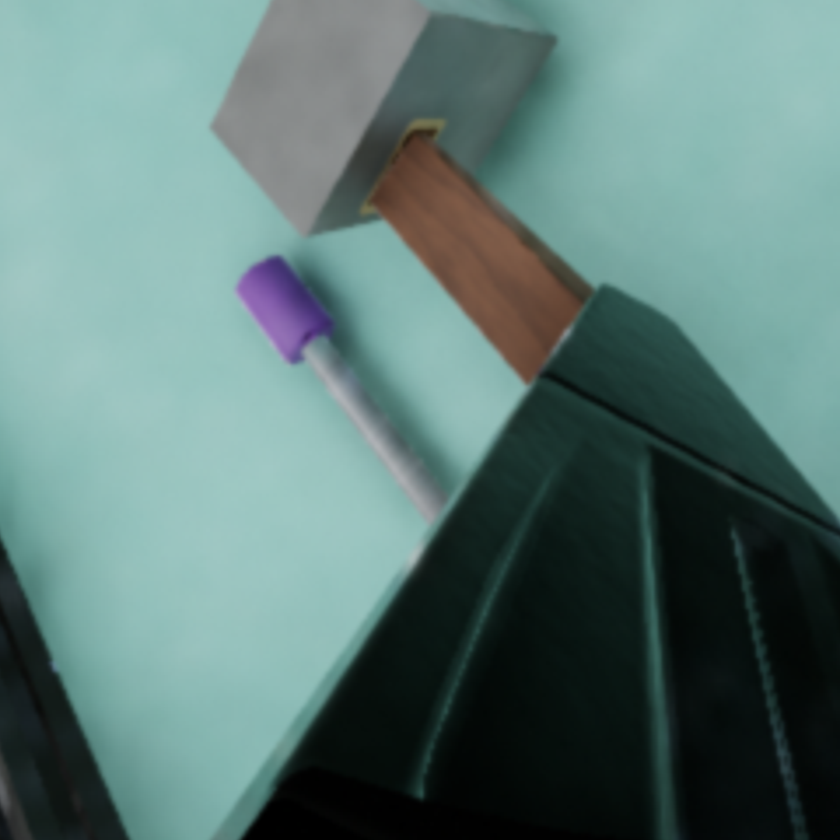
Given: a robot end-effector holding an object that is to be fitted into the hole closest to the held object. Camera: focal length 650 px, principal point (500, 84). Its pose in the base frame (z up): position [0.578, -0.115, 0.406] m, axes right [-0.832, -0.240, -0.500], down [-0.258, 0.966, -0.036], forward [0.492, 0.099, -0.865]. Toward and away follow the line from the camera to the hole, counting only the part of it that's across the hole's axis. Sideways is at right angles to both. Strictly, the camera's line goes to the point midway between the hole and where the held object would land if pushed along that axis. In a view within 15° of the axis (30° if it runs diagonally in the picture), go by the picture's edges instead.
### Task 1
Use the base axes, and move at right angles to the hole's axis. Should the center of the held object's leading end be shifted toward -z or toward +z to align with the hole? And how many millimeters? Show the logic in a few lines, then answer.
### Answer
Move toward the bottom of the picture ≈ -0.8 mm, along [0.30, 0.82, 0.49]
Move away from the viewer ≈ 5.2 mm, along [0.17, 0.46, -0.87]
z: -0.8 × 0.49 + 5.2 × -0.87 = -4.9 mm
=> -z, 4.9 mm
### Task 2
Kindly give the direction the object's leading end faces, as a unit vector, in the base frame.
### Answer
[0.94, -0.34, -0.03]
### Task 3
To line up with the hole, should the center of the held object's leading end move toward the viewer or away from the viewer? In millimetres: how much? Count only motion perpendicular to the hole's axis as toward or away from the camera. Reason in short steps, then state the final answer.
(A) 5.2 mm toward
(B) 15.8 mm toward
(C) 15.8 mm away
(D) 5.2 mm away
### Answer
Leading end at (396, 166), hole at (403, 166)
Gap along the axis ≈ 1.8 mm
Pushed straight in, it lands at (389, 159)
Its miss has a component of 14.6 px toward the viewer
Scale that way ≈ 2.82 px/mm
Offset = 14.6 / 2.82 = 5.2 mm
=> D
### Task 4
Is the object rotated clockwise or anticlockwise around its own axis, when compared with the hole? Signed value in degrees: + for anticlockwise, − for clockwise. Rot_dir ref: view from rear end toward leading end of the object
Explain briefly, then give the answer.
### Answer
Across its leading end, its midline runs from (373, 200) to (420, 131)
Matched to the hole, that would run from (376, 200) to (417, 131)
So it's rolled about 6° clockwise
=> -6
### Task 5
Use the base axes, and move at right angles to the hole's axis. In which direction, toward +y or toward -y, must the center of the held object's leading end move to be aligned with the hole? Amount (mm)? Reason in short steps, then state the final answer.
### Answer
Move toward the bottom of the picture ≈ -0.8 mm, along [0.30, 0.82, 0.49]
Move away from the viewer ≈ 5.2 mm, along [0.17, 0.46, -0.87]
y: -0.8 × 0.82 + 5.2 × 0.46 = 1.7 mm
=> +y, 1.7 mm
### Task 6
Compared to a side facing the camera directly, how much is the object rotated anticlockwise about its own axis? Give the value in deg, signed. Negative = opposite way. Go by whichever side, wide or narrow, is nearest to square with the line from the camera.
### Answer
24
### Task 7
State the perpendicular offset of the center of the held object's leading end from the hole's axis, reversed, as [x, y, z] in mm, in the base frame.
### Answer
[0.6, 1.8, -4.9]
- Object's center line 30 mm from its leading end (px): (529, 302)
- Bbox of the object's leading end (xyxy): [366, 130, 426, 200]
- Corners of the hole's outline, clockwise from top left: (410, 129), (439, 127), (396, 200), (365, 206)
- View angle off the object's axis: 62°
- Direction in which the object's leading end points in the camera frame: [-0.69, -0.57, 0.45]
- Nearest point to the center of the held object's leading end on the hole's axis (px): (410, 173)
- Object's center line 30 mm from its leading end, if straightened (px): (532, 300)
